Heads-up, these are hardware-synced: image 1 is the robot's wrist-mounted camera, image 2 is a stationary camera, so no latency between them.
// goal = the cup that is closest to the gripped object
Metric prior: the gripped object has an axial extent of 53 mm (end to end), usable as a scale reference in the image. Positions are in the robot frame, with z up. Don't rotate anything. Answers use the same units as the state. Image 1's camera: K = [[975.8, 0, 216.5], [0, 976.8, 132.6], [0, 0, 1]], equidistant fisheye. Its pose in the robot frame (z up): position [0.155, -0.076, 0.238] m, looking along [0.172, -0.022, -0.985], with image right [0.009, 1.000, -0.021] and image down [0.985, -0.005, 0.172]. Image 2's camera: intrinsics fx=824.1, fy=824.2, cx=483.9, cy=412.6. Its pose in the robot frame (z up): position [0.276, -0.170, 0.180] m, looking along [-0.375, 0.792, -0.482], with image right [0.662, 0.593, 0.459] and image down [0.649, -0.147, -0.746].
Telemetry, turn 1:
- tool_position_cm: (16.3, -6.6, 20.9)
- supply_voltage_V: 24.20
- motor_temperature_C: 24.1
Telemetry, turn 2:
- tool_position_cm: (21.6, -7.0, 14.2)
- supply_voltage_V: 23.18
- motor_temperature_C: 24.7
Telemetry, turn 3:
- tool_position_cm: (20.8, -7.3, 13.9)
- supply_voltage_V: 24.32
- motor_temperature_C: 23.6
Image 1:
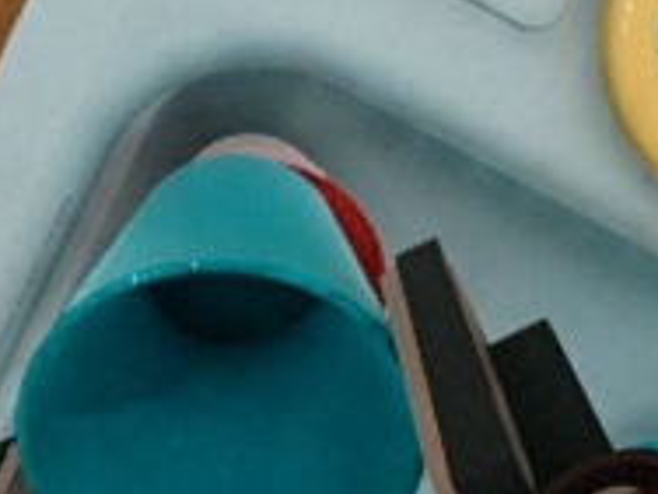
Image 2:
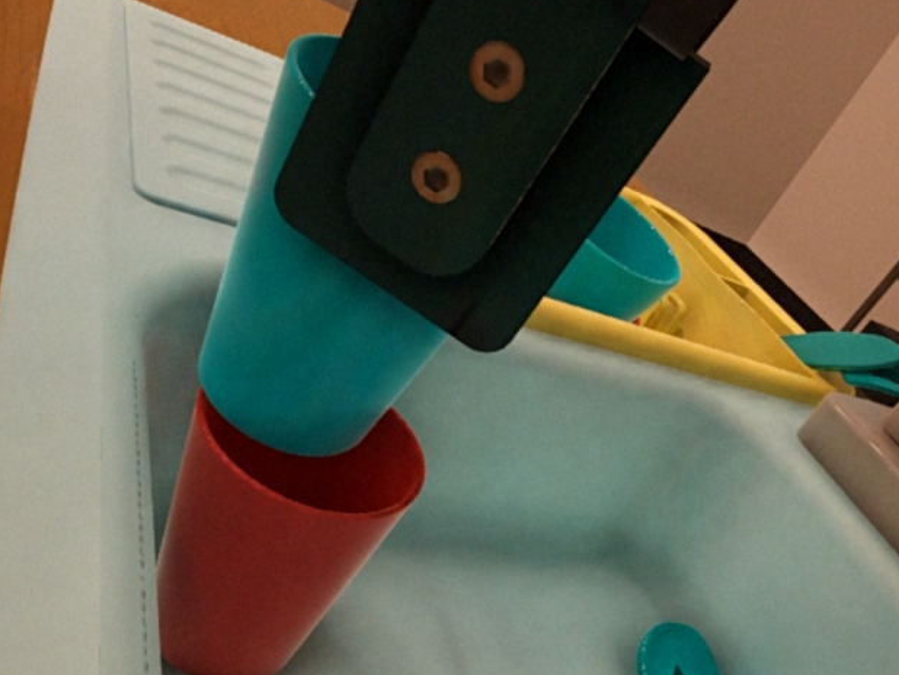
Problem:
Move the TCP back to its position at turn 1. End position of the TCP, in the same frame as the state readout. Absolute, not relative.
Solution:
(16.3, -6.6, 20.9)
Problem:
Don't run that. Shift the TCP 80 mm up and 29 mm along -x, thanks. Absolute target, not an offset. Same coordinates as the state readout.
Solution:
(17.9, -7.3, 21.9)
